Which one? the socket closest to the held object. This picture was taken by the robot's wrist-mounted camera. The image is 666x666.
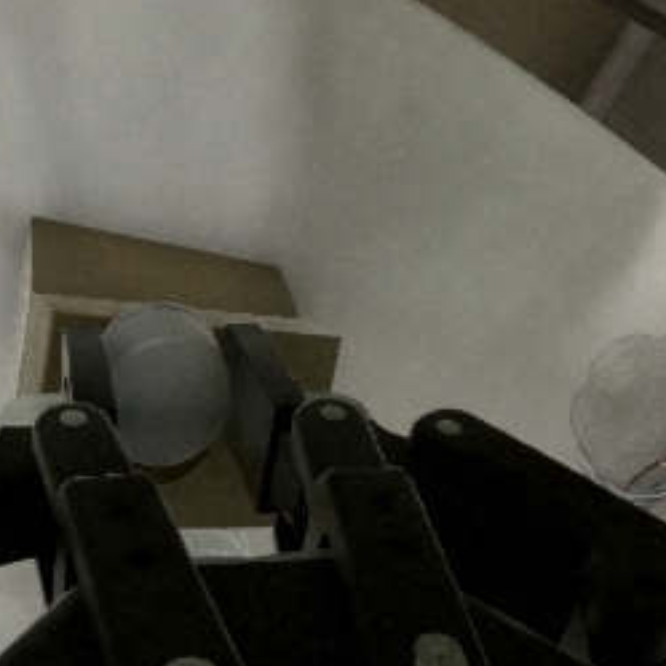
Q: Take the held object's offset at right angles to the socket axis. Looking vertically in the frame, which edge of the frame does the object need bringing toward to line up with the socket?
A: The bottom edge

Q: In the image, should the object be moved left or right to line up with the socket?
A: Right

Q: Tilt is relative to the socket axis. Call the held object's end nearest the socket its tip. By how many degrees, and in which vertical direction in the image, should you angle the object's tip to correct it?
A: 9° down

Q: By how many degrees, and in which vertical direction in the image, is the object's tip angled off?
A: 9° up

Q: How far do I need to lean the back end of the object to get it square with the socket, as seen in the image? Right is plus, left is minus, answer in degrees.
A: 13°
